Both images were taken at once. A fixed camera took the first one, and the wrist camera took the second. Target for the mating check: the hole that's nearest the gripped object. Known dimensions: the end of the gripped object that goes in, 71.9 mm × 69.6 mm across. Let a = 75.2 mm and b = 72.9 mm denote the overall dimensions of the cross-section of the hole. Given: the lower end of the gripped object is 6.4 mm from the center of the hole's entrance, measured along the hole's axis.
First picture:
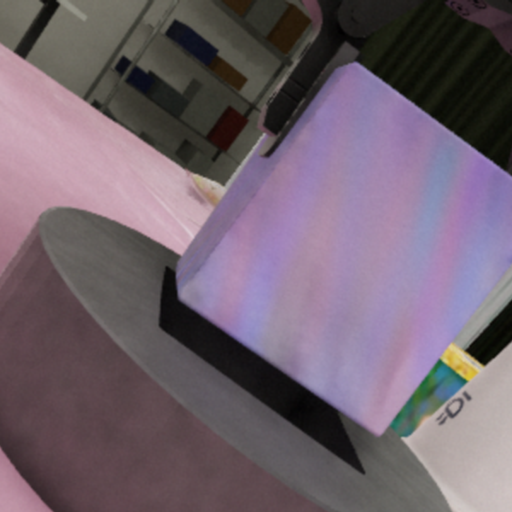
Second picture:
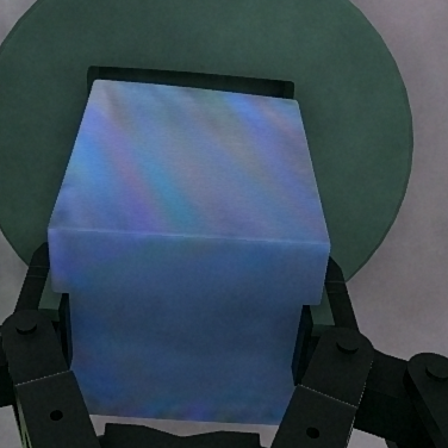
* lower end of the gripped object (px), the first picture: (264, 340)
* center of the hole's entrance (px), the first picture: (253, 357)
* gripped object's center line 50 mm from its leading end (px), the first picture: (360, 208)
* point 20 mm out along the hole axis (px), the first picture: (293, 308)
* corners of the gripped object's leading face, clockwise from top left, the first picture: (175, 264), (333, 372), (379, 439), (170, 296)
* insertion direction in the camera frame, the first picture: [-0.59, 0.77, 0.23]
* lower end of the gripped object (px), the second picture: (188, 178)
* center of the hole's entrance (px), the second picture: (186, 170)
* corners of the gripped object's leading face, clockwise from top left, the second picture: (94, 77), (304, 94), (268, 264), (90, 248)
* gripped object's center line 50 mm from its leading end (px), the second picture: (187, 269)
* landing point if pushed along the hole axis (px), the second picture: (188, 170)
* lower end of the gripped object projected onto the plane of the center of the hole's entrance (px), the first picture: (251, 356)

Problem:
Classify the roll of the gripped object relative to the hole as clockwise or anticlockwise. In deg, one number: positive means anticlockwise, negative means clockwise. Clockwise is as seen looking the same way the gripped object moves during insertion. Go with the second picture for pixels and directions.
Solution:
-2

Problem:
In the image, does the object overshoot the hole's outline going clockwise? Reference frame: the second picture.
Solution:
Yes.

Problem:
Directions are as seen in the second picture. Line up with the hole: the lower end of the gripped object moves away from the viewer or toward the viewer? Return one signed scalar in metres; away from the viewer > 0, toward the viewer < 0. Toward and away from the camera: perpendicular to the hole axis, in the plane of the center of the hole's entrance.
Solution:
-0.0001

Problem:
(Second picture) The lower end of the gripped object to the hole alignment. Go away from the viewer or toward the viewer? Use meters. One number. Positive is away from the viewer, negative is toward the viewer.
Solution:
-0.0001

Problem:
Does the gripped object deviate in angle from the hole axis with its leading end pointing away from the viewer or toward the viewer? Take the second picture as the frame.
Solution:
toward

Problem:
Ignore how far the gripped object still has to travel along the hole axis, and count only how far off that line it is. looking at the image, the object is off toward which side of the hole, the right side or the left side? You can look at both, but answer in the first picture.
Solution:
the left side

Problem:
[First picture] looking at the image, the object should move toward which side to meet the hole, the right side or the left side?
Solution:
the right side
